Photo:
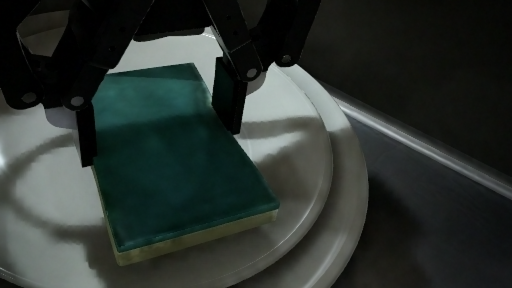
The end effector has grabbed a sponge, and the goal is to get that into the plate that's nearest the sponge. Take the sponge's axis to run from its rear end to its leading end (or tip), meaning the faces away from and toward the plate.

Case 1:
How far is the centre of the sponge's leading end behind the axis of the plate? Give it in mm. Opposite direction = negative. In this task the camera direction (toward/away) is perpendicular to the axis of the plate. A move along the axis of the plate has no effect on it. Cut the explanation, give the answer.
-27
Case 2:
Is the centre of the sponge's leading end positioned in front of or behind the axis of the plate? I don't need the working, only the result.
in front
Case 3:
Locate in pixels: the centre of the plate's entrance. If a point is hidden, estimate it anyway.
[141, 124]
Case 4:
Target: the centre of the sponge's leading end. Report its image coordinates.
[162, 156]
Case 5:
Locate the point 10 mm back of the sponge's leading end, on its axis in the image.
[162, 141]
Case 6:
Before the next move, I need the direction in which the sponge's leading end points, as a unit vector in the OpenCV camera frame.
[-0.14, 0.72, 0.68]
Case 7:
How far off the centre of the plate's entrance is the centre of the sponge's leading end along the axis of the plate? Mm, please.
4 mm
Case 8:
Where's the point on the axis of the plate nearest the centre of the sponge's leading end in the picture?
[141, 120]
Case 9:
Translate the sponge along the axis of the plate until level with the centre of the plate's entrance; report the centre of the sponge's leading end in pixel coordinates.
[161, 160]
